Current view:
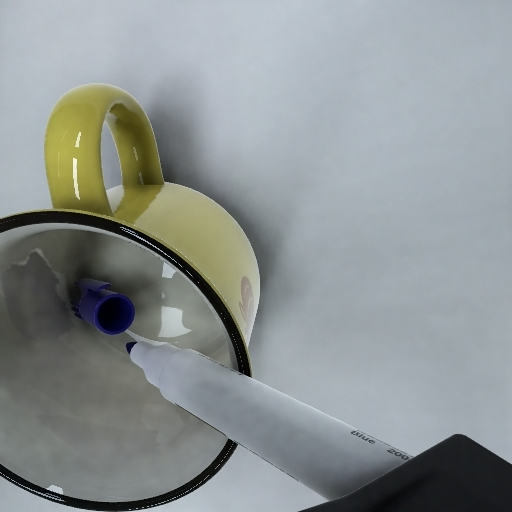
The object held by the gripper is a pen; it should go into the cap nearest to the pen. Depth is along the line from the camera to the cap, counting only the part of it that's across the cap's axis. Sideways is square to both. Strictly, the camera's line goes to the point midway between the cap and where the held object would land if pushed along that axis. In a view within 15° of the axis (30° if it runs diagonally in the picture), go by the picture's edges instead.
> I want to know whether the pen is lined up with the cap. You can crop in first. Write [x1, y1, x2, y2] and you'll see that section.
[70, 240, 210, 380]
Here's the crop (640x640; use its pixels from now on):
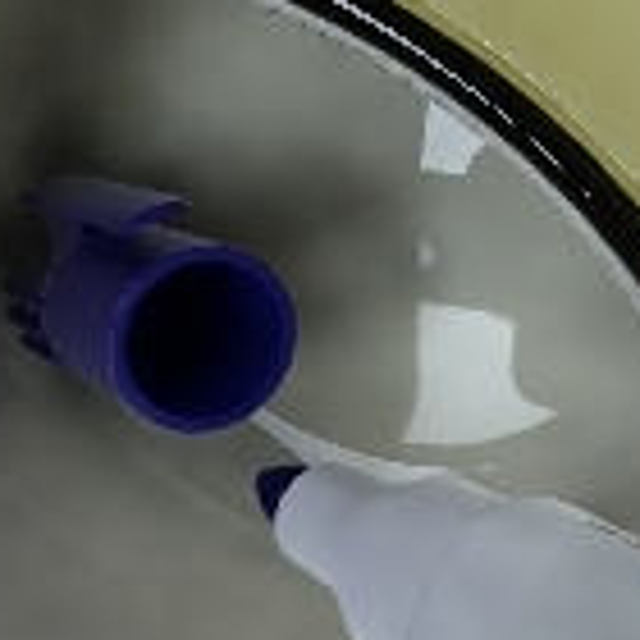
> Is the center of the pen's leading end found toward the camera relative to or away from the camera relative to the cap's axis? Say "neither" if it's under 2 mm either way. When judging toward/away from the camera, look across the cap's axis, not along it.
neither
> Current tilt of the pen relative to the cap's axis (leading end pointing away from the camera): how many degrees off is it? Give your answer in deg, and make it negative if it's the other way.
-14.1
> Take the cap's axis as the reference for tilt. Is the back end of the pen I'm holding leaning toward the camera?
No.
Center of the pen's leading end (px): [263, 480]
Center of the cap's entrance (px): [206, 339]
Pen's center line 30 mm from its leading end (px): [523, 624]
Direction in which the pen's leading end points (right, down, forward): [-0.73, -0.16, 0.66]
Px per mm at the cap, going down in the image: 12.5
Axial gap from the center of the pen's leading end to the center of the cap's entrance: 25.6 mm
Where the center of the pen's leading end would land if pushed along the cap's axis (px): [156, 416]
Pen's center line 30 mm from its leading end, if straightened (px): [435, 582]
